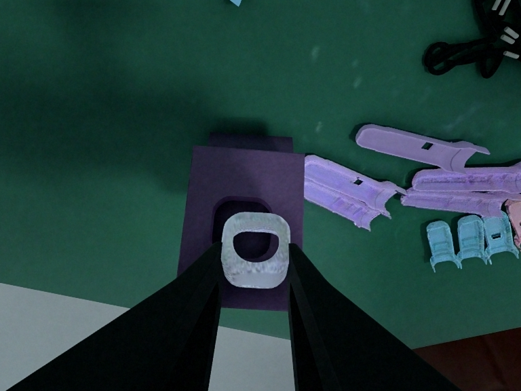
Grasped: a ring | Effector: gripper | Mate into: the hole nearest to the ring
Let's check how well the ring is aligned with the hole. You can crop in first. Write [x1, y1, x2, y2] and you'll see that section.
[130, 150, 330, 350]
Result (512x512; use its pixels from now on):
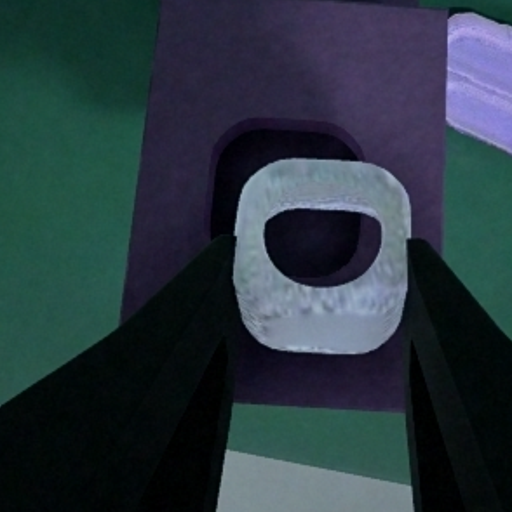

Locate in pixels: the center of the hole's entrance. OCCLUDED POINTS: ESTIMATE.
(286, 195)

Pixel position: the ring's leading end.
(322, 273)

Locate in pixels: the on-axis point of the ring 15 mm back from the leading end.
(322, 231)

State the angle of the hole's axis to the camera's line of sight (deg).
8.7°

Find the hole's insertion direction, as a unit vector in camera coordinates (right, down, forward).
[-0.04, 0.25, 0.97]

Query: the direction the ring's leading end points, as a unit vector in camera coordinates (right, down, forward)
[-0.02, 0.59, 0.81]

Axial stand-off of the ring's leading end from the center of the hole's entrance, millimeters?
Unclear when looking along the axis: roughly 0 to 14 mm. A side view would help.

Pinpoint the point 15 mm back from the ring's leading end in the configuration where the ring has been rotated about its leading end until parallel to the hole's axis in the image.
(325, 268)

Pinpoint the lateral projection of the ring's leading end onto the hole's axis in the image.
(284, 185)

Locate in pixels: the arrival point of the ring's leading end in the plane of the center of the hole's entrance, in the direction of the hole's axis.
(321, 276)

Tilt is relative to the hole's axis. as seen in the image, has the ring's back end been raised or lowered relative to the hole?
it's been raised.

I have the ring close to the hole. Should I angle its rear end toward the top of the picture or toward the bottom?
Bottom

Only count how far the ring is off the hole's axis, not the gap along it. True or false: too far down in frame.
True

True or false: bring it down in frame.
False

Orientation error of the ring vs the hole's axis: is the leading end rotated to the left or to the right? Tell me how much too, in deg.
Right, 1.3°

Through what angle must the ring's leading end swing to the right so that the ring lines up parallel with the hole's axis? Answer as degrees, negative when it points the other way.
-1.3

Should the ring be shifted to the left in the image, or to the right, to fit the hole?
It should be shifted to the left.

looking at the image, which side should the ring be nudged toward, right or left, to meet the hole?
left

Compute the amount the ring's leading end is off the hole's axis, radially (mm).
16.0 mm
